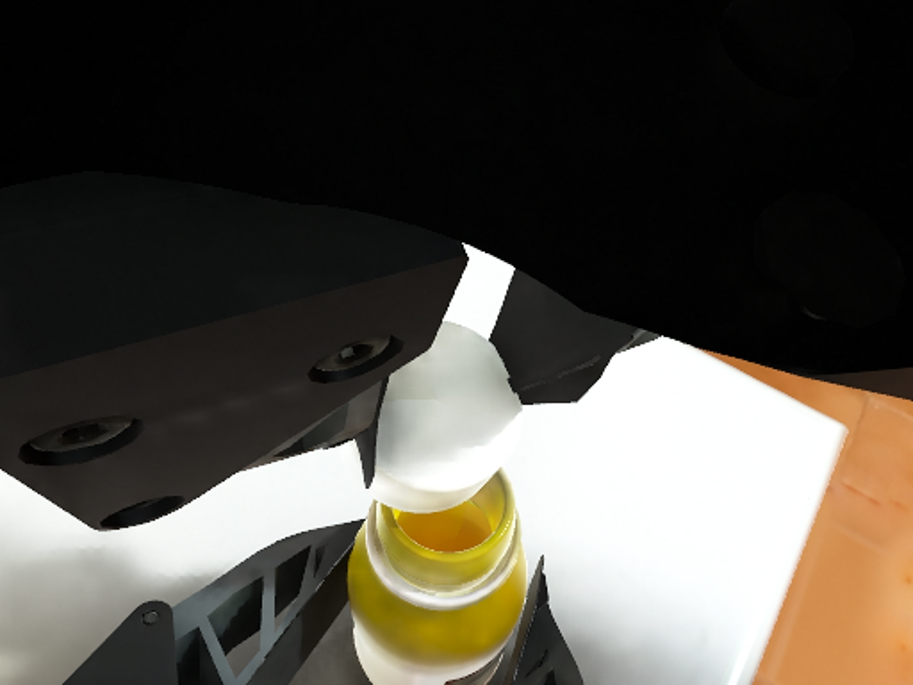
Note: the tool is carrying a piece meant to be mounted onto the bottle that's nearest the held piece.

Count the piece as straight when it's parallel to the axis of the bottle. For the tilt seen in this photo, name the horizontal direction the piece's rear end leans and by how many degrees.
Right, 8°
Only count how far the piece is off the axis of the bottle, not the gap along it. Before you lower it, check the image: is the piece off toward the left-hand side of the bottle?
Yes
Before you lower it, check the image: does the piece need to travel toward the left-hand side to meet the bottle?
No
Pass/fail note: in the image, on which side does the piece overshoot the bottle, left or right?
Left
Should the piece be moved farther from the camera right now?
No
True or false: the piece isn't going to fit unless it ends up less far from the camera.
True
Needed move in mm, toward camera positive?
8 mm
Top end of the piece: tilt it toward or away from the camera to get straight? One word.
away
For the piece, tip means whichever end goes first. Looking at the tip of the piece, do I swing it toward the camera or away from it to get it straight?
Toward
